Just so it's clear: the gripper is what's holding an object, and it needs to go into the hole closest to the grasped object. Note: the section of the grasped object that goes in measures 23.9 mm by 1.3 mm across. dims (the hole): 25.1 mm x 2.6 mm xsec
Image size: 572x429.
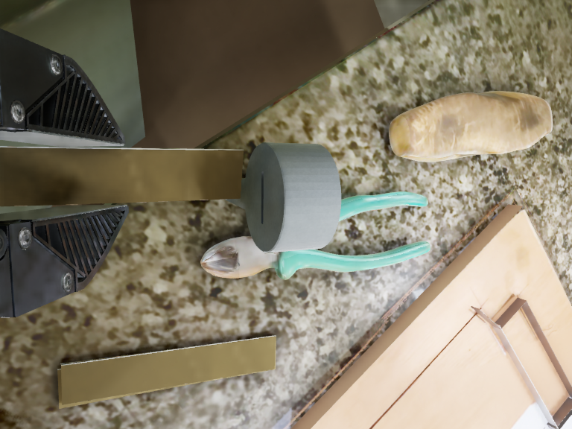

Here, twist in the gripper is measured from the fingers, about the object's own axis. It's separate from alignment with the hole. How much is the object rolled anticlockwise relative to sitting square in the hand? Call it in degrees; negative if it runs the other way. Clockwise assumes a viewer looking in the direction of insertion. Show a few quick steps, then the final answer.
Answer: Across its leading end, its midline runs from (240, 198) to (243, 149)
Square in the fingers, that would run from (242, 198) to (241, 149)
So it's rolled about 14° clockwise
Answer: -14

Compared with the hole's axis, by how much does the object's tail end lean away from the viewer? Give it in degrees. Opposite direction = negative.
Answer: 0

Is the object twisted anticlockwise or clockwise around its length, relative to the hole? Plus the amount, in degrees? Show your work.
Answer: Across its leading end, its midline runs from (240, 198) to (243, 149)
Matched to the hole, that would run from (241, 198) to (241, 149)
So it's rolled about 12° clockwise
Answer: 12° clockwise

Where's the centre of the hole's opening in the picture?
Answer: (262, 197)

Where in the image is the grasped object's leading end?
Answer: (241, 174)

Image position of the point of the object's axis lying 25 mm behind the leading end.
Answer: (189, 174)

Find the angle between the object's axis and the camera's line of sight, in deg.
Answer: 70

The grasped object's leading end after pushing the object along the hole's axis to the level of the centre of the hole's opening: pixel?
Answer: (260, 174)

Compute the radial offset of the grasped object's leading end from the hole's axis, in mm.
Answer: 11.4
